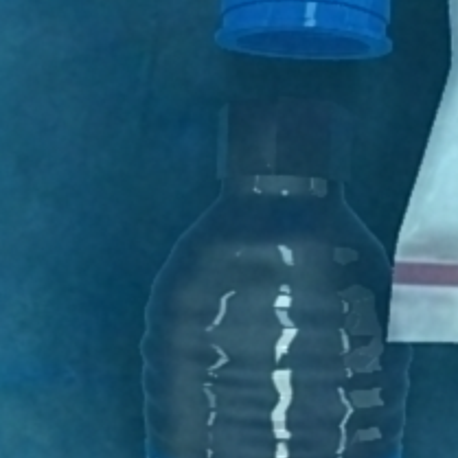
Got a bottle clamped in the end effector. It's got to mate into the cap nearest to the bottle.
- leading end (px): (285, 110)
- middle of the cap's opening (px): (303, 44)
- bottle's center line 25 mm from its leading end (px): (280, 231)
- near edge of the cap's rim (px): (304, 30)
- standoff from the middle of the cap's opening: 13 mm
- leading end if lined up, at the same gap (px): (299, 109)
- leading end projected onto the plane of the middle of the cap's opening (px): (289, 48)
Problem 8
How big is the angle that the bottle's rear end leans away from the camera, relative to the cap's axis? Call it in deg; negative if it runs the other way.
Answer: -7
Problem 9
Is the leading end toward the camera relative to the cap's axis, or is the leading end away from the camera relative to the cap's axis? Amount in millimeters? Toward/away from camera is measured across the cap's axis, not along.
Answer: Hard to tell from this view: probably between 0 mm and 9 mm away. A closer look or another angle would help.
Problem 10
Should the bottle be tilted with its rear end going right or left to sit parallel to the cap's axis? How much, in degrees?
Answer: 1° left
